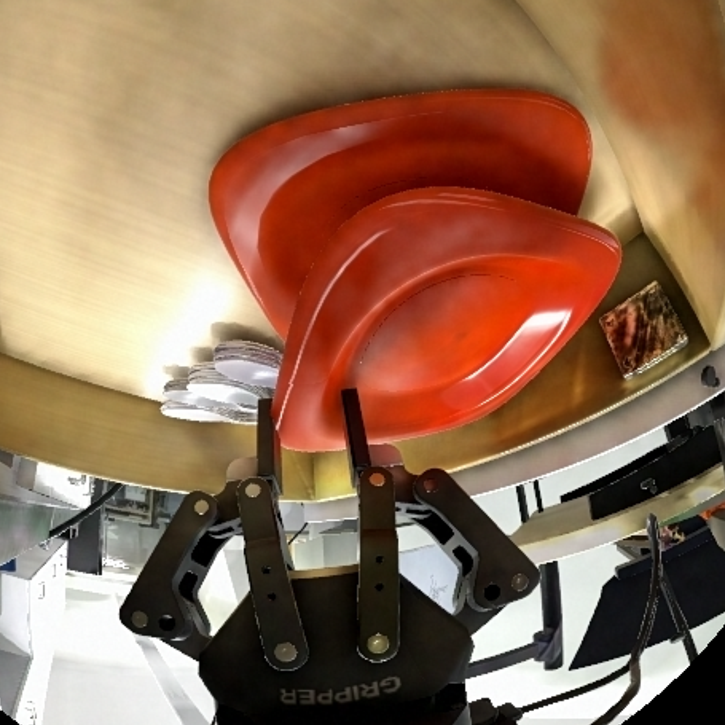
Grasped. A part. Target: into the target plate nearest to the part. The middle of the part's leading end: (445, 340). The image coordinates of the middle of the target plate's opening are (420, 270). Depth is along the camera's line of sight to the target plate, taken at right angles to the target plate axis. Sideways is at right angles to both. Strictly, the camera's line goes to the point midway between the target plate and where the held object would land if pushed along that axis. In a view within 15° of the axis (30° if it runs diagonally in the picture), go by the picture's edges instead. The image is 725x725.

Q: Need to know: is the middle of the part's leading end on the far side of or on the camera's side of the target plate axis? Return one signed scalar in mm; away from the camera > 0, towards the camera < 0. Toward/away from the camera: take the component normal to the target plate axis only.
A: 17.3
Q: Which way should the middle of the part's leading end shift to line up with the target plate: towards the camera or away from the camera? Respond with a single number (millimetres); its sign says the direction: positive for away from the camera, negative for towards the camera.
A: -17.3
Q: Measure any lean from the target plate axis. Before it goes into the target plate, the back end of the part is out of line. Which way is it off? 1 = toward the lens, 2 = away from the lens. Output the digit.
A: 1
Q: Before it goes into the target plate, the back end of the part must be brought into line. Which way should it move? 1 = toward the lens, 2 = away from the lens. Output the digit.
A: 2
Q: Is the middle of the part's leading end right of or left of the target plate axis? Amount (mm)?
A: 2.3 mm right
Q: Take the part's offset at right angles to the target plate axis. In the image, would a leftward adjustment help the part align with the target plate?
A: Yes
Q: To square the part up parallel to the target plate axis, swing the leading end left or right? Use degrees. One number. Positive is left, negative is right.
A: -11
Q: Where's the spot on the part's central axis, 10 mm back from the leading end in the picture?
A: (454, 358)
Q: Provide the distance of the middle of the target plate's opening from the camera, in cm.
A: 16.1 cm
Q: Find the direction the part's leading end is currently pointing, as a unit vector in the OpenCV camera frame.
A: [-0.22, -0.72, 0.66]
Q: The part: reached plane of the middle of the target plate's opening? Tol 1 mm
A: no
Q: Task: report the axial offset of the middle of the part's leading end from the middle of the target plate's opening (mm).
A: 28.1
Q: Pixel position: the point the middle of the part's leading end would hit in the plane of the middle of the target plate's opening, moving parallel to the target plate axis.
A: (431, 290)
